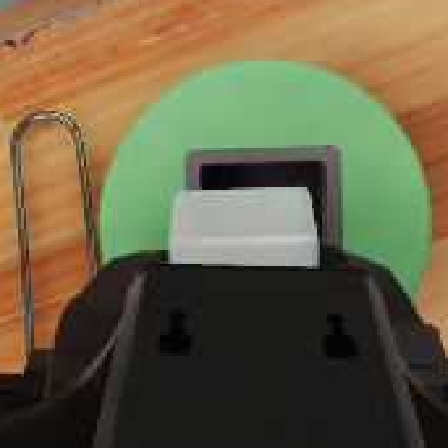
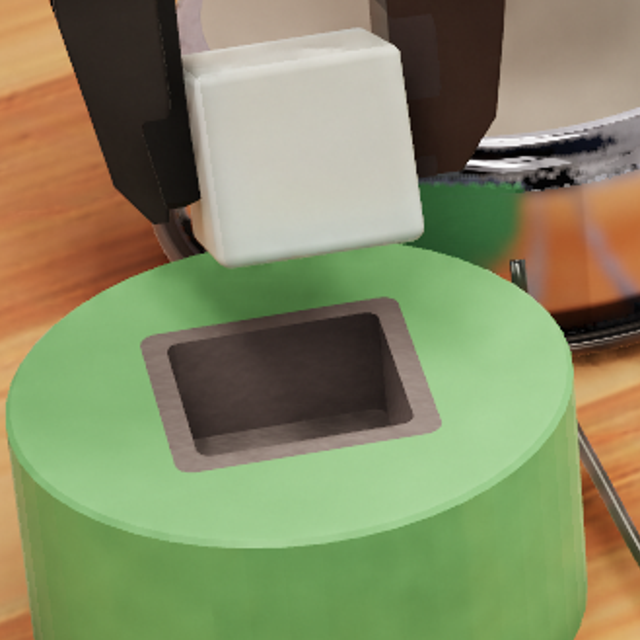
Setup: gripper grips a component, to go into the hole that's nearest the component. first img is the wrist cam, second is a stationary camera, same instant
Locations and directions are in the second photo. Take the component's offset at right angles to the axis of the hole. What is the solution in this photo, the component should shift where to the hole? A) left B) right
A
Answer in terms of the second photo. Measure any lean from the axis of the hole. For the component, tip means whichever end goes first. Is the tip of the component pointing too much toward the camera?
Yes
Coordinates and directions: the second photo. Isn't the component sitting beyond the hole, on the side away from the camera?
Yes
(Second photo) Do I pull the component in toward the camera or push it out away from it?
Pull it in toward the camera, 4.1 mm.
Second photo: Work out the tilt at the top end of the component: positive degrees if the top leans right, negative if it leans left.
-2°
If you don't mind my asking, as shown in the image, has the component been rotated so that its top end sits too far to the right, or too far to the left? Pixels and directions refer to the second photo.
Its top end sits 2° too far to the left.
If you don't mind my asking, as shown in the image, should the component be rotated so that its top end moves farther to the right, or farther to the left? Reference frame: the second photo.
Its top end should move 2° farther to the right.
